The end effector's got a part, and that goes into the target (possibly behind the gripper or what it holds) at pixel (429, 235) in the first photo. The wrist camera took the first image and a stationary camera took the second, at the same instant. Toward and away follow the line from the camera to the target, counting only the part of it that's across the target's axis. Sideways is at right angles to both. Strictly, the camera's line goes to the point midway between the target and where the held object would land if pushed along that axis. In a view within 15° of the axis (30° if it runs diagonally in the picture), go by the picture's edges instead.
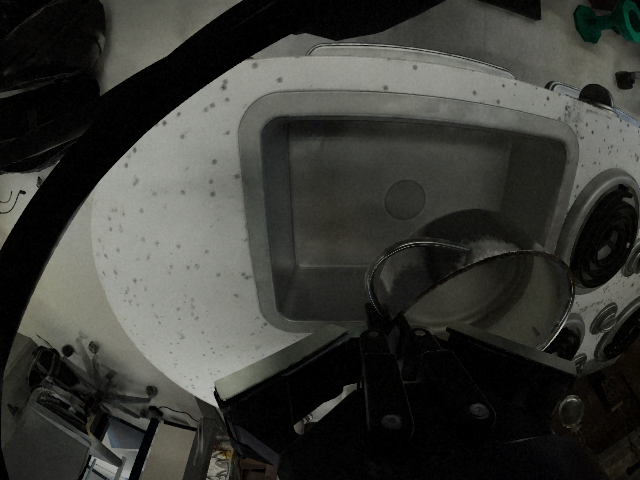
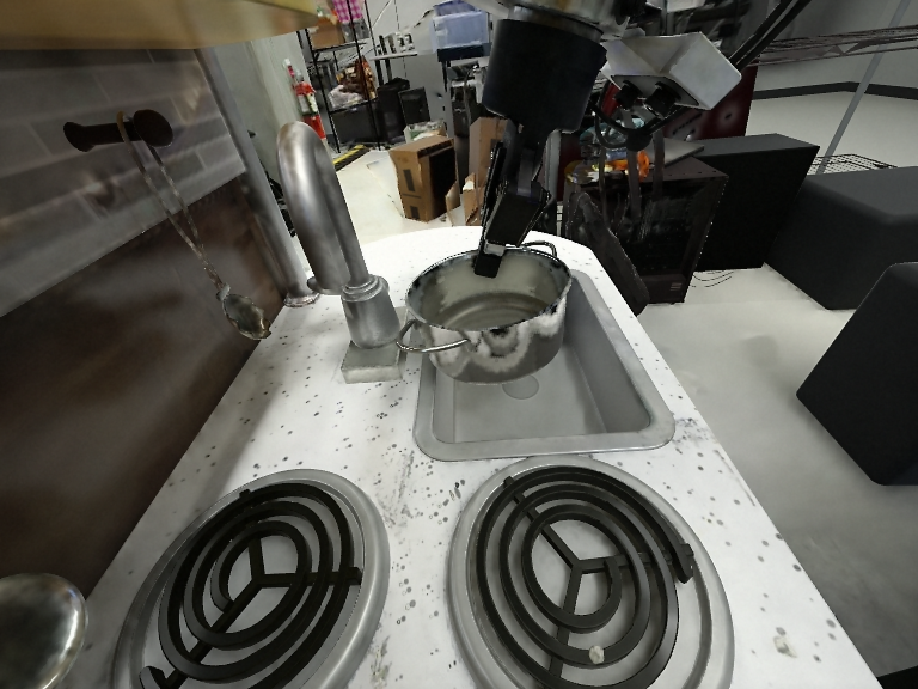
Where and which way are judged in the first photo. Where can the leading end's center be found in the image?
[454, 275]
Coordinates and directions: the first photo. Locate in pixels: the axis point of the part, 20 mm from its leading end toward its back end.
[463, 294]
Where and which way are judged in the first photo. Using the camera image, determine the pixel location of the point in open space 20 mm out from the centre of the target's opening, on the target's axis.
[438, 249]
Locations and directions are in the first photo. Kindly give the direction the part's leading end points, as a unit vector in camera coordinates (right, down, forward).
[0.04, -0.54, 0.84]
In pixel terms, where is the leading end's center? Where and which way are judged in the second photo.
[494, 342]
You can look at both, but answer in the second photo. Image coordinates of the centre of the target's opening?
[520, 337]
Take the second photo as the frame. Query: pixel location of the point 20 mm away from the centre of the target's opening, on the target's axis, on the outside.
[520, 320]
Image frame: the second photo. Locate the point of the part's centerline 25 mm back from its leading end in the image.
[490, 319]
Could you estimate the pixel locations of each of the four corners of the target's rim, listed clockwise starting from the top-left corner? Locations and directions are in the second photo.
[441, 284], [574, 272], [657, 429], [431, 443]
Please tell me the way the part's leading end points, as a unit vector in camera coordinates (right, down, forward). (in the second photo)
[0.17, 0.78, 0.61]
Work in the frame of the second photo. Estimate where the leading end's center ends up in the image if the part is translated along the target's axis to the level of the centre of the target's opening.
[494, 353]
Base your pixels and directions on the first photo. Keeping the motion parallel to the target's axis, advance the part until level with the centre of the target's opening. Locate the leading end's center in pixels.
[448, 266]
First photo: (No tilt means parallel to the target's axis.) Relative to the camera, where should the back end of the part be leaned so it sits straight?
Toward the camera
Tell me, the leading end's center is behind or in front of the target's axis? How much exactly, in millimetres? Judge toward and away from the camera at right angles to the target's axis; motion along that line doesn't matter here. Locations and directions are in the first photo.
33 mm behind
